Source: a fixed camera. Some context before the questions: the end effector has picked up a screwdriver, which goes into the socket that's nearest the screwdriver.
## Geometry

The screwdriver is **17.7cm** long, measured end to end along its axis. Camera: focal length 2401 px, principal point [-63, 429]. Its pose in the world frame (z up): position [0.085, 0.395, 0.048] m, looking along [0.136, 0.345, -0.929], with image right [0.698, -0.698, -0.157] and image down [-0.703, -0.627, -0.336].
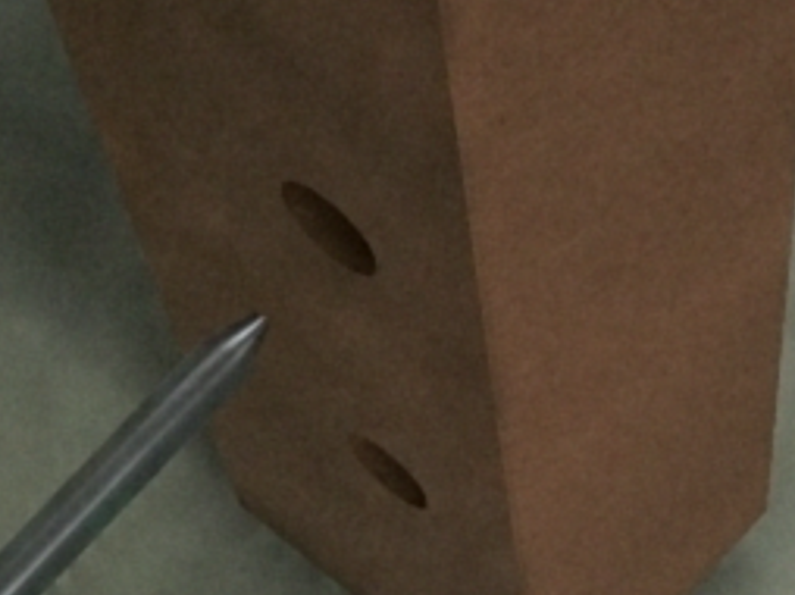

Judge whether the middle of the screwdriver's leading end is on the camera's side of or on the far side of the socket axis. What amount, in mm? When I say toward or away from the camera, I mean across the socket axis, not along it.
far side, 3 mm

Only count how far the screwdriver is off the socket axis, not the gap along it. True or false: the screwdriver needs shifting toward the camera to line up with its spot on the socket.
True

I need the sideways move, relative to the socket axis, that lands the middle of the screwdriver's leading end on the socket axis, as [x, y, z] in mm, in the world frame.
[0.0, 0.3, 2.9]

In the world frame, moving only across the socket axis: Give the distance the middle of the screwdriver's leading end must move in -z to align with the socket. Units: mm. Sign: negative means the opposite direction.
-3

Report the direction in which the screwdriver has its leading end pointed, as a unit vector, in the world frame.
[1.00, 0.02, 0.01]

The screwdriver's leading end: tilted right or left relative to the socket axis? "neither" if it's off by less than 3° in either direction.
neither

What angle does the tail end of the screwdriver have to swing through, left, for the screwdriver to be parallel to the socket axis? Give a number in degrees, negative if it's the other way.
1

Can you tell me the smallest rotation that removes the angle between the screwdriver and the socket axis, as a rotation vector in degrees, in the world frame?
[0, 1, -1]

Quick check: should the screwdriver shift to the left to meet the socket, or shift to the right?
It should shift to the left.

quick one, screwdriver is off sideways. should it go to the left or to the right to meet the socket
to the left

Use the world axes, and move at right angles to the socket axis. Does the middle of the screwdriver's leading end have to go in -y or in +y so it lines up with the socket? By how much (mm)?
0 mm
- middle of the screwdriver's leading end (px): [262, 319]
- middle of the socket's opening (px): [328, 228]
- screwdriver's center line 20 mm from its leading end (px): [77, 515]
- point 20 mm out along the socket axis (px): [139, 422]
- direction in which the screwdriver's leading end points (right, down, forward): [0.69, -0.72, 0.13]
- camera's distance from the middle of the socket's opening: 17.7 cm
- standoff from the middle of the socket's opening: 8 mm
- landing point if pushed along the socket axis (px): [332, 247]
